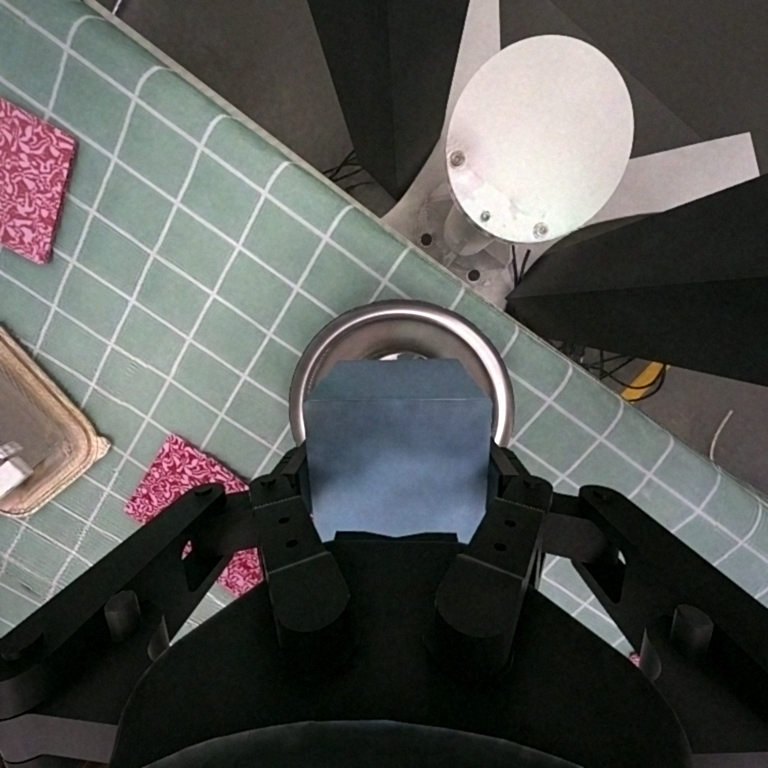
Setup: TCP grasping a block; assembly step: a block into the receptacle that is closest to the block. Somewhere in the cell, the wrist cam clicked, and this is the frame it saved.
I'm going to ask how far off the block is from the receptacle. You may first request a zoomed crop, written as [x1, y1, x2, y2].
[220, 280, 570, 630]
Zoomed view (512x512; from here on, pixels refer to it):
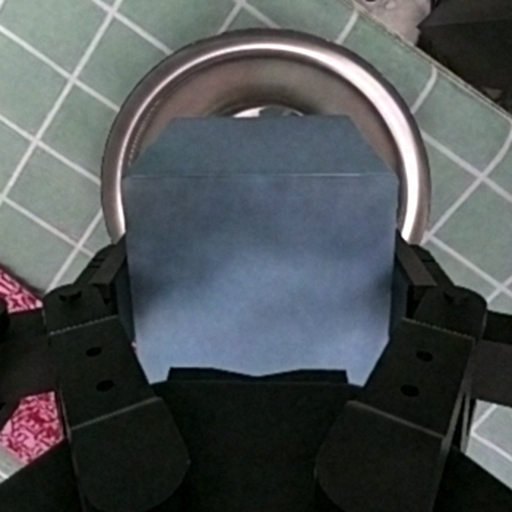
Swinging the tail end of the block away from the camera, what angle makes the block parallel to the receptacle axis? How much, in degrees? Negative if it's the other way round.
-3
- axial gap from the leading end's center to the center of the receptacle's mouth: 5.9 mm
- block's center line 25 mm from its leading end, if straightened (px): x=260, y=226
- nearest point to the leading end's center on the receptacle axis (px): x=262, y=203
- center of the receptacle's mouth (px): x=262, y=198
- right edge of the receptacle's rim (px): x=427, y=205
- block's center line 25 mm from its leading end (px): x=261, y=230
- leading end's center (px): x=261, y=203
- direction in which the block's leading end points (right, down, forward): [0.04, -0.28, 0.96]
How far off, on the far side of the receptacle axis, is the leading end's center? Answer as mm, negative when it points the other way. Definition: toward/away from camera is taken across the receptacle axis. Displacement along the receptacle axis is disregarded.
-0.1
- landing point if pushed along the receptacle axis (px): x=261, y=198
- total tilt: 3 degrees
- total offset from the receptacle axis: 0.6 mm
